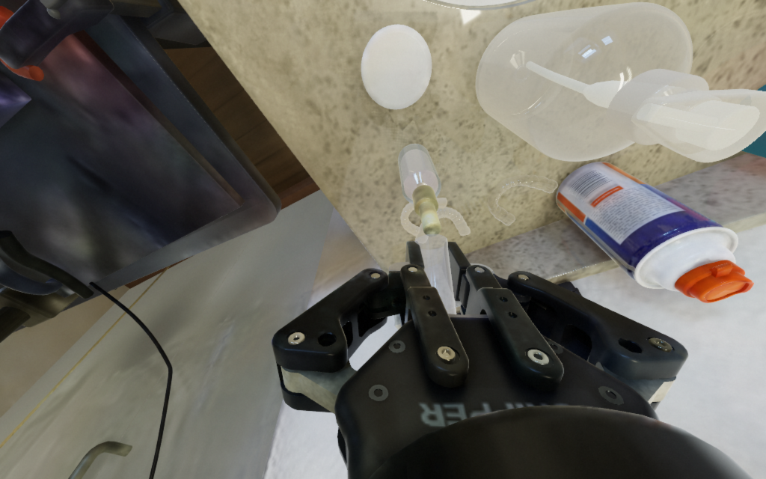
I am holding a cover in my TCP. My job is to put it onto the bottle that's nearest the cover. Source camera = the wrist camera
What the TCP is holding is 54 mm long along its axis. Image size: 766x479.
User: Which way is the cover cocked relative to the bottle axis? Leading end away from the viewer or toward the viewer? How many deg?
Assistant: toward, 21°
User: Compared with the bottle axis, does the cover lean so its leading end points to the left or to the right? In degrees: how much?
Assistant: right, 7°
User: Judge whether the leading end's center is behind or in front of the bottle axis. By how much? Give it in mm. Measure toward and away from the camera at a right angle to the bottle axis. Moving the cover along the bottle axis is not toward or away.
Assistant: behind, 2.0 mm
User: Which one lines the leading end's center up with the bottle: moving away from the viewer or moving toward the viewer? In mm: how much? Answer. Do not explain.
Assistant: toward, 2.0 mm
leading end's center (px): (430, 242)
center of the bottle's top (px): (432, 230)
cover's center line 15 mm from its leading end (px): (432, 263)
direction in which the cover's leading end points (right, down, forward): [0.01, -0.87, 0.50]
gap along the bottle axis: 9.3 mm
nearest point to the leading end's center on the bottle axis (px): (434, 238)
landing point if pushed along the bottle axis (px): (428, 233)
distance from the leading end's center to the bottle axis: 3.6 mm
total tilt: 22°
